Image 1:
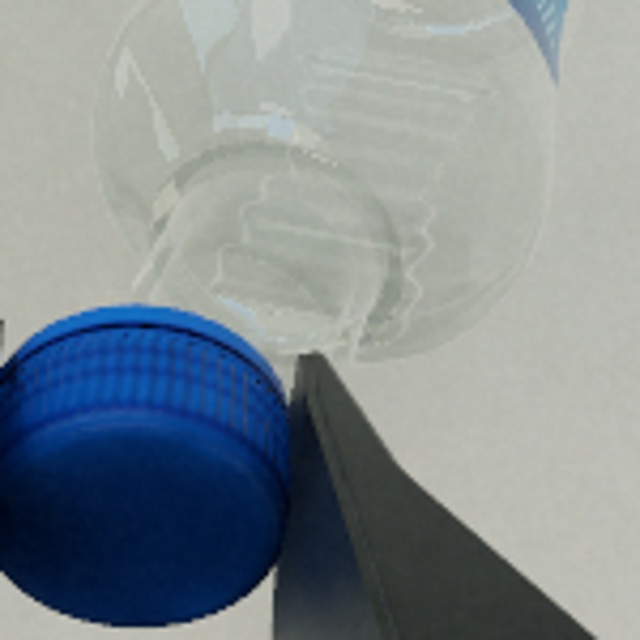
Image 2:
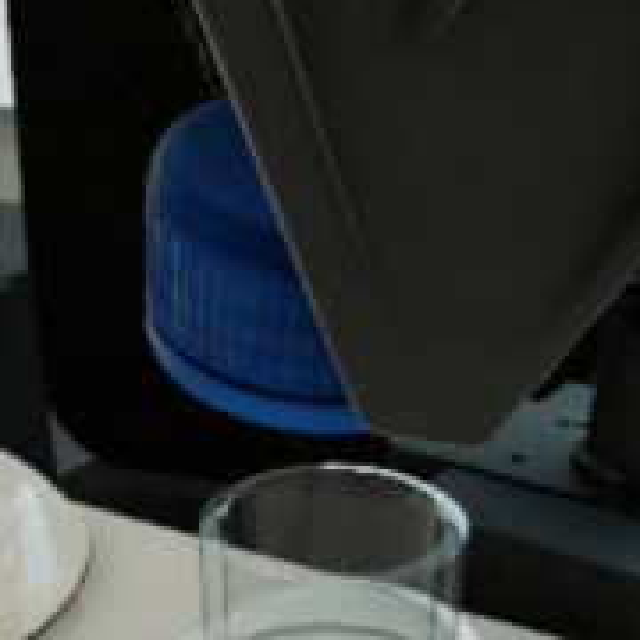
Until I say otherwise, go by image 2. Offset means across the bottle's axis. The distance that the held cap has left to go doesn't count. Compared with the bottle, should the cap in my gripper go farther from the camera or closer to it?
It should go closer to the camera.
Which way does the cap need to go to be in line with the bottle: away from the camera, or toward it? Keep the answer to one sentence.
It needs to go toward the camera.
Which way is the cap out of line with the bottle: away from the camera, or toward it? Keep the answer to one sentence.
It is out of line away from the camera.
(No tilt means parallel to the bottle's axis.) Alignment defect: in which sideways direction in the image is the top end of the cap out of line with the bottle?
Right
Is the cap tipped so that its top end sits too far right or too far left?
right
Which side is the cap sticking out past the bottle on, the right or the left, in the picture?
left
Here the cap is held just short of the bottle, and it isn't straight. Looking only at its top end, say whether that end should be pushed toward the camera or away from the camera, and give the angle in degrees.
Away from the camera, 16.0°
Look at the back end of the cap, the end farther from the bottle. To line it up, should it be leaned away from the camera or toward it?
Away
